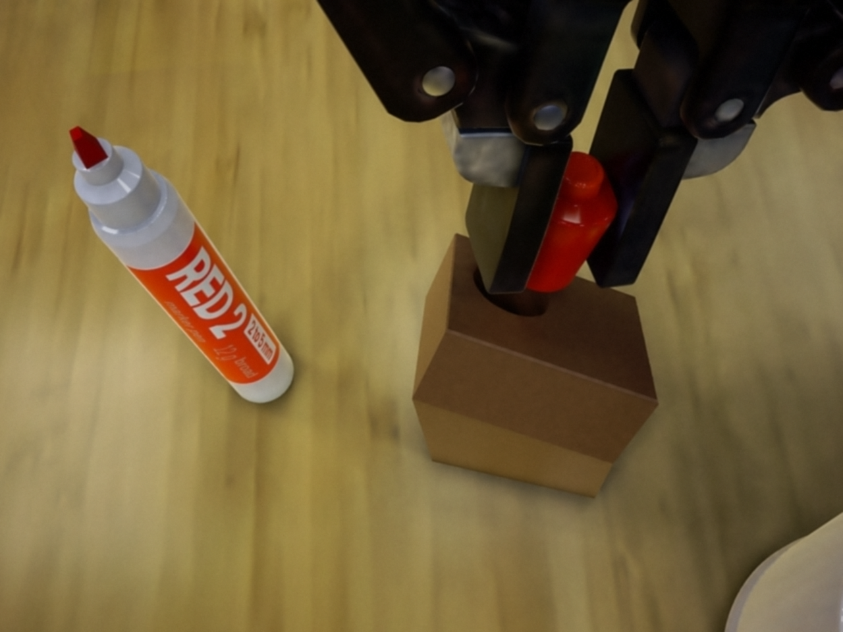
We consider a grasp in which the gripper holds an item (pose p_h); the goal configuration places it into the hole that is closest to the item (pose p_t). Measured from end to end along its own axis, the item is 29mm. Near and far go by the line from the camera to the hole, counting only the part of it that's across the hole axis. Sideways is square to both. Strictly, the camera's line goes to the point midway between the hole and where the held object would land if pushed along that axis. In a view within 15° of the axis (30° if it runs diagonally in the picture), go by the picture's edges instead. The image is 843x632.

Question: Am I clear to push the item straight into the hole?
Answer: Not yet. Swing the item's tail end 3° right and 21° to the far side, pivoting on its leading end. Shift the item 2.6 mm left. Then slide it straight in.

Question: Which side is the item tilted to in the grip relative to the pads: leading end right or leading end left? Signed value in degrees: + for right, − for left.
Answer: 1

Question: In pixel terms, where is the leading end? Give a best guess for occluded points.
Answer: [539, 262]

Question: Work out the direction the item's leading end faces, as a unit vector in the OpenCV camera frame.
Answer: [-0.14, 0.53, 0.84]

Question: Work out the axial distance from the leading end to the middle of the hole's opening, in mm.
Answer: 9.1 mm

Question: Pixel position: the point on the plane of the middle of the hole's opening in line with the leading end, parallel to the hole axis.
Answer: [521, 294]
